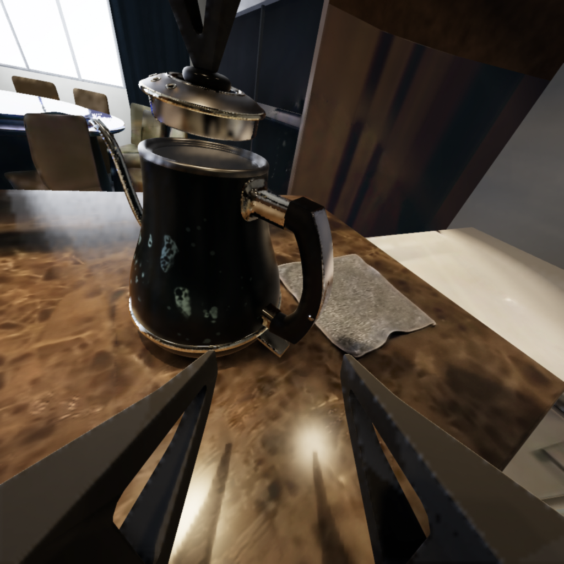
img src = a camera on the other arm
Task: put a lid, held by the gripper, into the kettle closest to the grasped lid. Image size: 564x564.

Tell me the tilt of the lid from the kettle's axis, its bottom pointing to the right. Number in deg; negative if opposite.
-1
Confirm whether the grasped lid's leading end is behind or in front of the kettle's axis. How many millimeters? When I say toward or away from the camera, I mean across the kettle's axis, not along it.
Unclear from this view: somewhere between 3.0 mm in front and 11.0 mm behind. A closer look or another angle would help.
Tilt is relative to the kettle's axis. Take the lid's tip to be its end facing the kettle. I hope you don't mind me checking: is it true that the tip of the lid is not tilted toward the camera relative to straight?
Yes
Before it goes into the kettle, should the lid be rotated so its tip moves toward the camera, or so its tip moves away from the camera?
It should be rotated so its tip moves toward the camera.
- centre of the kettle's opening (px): (209, 151)
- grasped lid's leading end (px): (207, 124)
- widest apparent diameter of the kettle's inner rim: 123 px
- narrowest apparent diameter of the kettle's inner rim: 25 px
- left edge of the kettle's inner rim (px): (144, 142)
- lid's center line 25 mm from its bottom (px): (207, 77)
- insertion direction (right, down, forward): [-0.18, 0.76, 0.62]
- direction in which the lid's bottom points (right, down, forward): [-0.22, 0.70, 0.68]
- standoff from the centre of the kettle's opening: 16.6 mm
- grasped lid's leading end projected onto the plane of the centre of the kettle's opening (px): (208, 150)
